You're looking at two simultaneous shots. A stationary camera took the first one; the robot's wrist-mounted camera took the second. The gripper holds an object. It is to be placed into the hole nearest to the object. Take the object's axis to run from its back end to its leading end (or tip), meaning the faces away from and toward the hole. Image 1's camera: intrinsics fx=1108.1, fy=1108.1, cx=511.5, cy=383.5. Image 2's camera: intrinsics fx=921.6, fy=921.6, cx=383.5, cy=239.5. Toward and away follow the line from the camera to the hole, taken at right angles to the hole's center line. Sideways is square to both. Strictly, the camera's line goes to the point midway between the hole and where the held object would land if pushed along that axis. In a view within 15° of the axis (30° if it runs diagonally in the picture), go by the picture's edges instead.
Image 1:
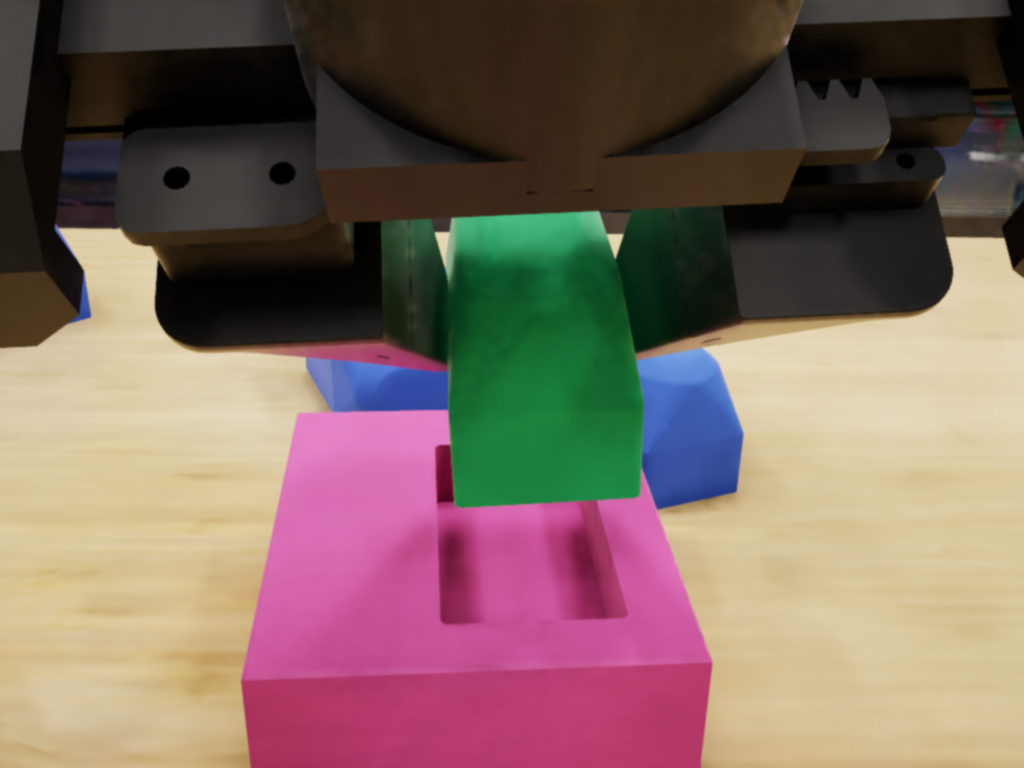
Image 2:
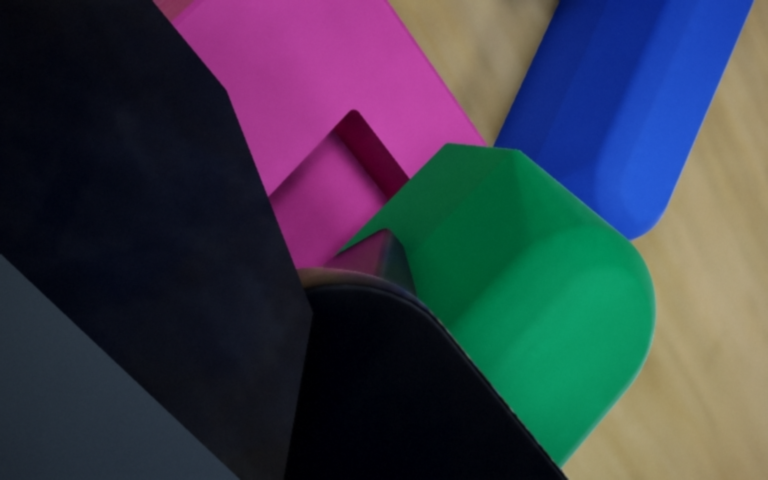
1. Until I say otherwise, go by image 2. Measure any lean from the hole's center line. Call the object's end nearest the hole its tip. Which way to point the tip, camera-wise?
Toward the camera.

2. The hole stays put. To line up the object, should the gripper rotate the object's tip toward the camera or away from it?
Rotate the tip 4.4° toward the camera.

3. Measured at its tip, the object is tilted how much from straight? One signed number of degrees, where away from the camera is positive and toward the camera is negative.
+4.4°

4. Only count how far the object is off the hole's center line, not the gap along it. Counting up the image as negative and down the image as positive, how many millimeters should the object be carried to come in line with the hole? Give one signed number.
-3.2 mm

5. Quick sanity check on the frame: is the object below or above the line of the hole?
Below

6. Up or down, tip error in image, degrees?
Up 3.1°

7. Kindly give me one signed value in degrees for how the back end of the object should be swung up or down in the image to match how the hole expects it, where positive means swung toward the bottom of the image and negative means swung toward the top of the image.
-3.1°

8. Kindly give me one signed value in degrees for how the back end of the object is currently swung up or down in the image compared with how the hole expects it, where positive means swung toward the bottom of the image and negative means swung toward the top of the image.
+3.1°
